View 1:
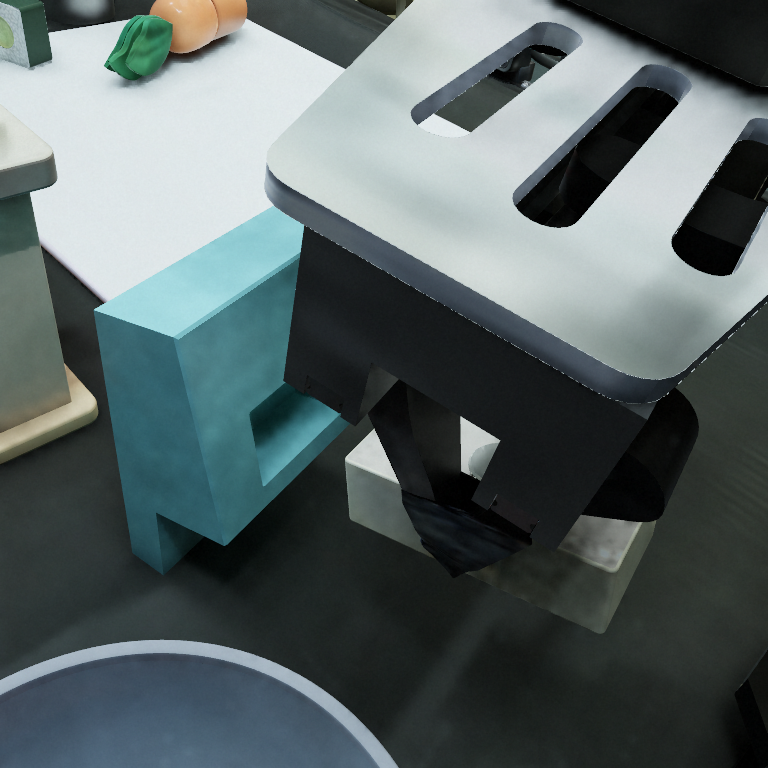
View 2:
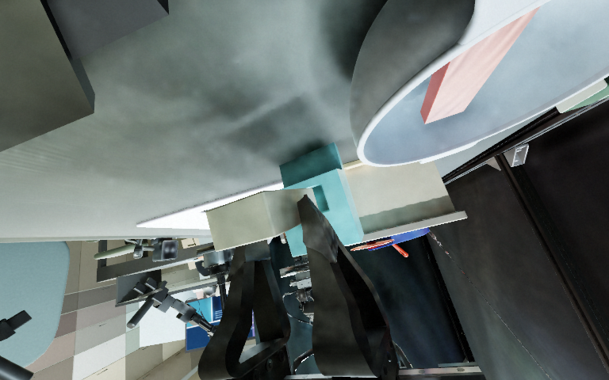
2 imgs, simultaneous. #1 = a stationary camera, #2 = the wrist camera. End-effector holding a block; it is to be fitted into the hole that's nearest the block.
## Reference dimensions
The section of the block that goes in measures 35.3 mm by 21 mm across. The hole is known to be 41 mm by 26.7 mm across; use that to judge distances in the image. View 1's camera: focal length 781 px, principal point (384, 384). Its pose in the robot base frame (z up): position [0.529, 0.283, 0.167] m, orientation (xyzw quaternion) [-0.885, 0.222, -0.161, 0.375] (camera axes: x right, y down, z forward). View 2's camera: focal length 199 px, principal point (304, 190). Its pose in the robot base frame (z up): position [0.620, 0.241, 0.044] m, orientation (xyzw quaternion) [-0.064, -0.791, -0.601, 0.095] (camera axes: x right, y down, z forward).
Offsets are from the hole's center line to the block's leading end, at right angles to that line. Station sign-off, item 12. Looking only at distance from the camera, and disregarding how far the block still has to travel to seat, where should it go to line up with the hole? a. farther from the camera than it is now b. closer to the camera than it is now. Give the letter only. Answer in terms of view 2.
a
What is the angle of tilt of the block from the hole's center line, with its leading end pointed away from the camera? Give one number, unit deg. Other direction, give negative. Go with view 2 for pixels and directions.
1
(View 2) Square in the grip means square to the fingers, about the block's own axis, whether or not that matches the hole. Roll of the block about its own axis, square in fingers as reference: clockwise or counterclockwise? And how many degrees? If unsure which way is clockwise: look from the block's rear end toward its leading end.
clockwise, 6°
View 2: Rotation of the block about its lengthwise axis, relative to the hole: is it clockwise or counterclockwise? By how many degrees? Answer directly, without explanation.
clockwise, 1°
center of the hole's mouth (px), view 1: (301, 411)
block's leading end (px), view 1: (381, 451)
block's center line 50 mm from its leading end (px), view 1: (557, 520)
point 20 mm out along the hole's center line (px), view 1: (358, 431)
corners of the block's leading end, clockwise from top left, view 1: (341, 458), (415, 386), (415, 445), (346, 519)
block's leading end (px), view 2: (296, 206)
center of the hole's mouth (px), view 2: (305, 203)
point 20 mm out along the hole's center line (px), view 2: (296, 205)
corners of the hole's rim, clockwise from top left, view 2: (282, 196), (320, 182), (329, 210), (291, 222)
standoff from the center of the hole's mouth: 30.4 mm
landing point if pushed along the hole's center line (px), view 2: (309, 202)
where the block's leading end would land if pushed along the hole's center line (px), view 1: (291, 417)
